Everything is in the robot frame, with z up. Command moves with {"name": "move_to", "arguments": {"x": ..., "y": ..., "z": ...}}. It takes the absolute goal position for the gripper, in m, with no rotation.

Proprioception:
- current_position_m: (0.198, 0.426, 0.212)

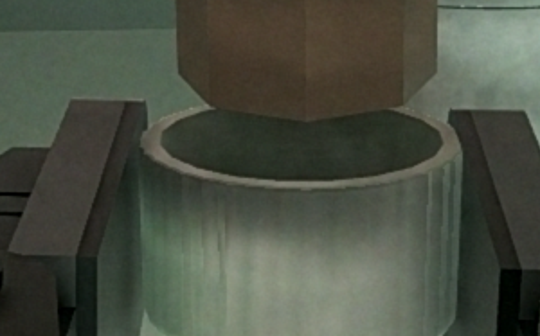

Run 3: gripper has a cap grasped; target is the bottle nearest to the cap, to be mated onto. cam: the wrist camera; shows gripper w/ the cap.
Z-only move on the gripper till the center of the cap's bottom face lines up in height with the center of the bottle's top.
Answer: {"name": "move_to", "arguments": {"x": 0.198, "y": 0.426, "z": 0.208}}
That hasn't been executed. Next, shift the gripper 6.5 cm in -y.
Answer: {"name": "move_to", "arguments": {"x": 0.198, "y": 0.361, "z": 0.212}}
